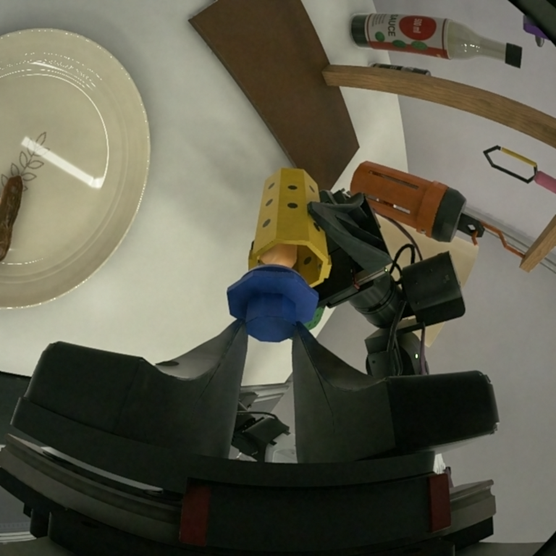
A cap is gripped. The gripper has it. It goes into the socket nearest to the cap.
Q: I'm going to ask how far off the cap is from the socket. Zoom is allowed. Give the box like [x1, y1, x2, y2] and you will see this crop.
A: [160, 190, 340, 370]
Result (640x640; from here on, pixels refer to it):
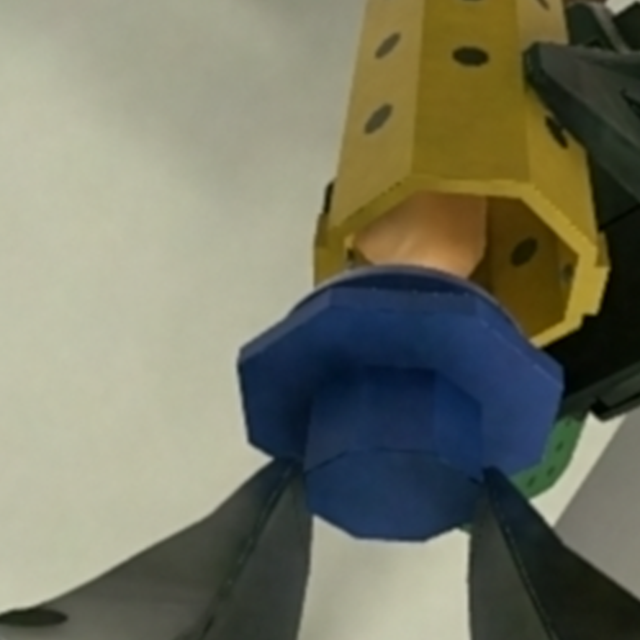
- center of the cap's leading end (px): [402, 342]
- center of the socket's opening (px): [458, 281]
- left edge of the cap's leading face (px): [288, 336]
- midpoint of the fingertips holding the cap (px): [392, 441]
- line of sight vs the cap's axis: 49°
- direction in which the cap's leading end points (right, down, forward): [0.04, -0.73, 0.68]
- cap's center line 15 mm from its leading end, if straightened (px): [396, 418]
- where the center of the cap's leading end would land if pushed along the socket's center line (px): [408, 255]
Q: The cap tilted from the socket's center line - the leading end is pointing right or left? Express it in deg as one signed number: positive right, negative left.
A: 0
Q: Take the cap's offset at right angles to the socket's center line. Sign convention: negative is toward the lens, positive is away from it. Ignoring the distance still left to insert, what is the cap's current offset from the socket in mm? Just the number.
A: -5.5
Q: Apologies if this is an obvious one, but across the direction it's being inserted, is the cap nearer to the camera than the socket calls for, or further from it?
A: nearer
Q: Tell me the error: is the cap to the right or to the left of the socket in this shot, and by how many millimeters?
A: To the left, 8.8 millimeters
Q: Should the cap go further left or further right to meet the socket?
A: right
